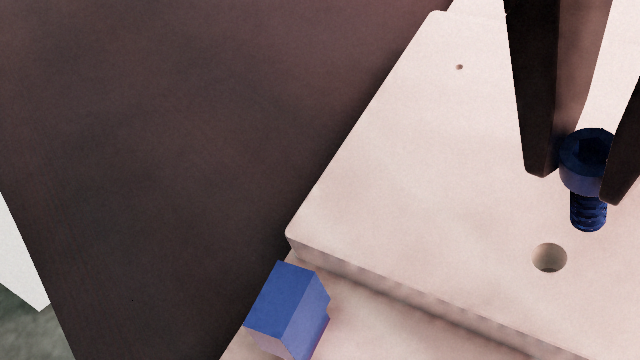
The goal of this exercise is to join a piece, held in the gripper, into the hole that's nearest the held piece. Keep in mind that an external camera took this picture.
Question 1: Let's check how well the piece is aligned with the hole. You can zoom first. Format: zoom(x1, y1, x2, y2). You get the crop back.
zoom(430, 90, 640, 300)
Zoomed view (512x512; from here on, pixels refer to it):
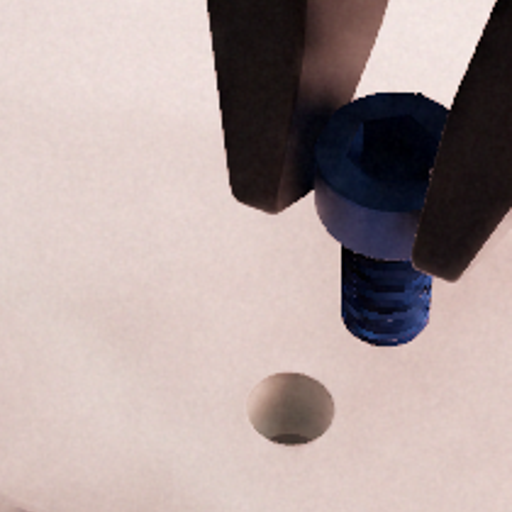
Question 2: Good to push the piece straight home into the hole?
Not yet. Swing the piece's rear end 3.0° farther from the camera, pivoting on its leading end. Move the piece 9 mm left and 1 mm farther from the camera. Then slide it straight in.
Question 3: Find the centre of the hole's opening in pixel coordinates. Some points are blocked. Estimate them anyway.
(289, 407)
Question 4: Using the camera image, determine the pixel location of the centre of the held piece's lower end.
(384, 313)
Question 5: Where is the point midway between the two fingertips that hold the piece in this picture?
(377, 233)
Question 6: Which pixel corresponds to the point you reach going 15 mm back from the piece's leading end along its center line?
(390, 231)
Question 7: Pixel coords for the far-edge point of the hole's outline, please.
(291, 372)
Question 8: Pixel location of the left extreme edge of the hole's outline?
(246, 405)
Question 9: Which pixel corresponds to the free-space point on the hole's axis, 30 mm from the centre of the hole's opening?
(288, 251)
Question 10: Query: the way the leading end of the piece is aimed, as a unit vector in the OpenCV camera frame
[0.27, 0.54, 0.79]
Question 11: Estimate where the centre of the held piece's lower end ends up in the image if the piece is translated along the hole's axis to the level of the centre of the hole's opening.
(377, 417)
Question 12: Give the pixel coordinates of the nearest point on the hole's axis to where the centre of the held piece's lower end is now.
(288, 304)
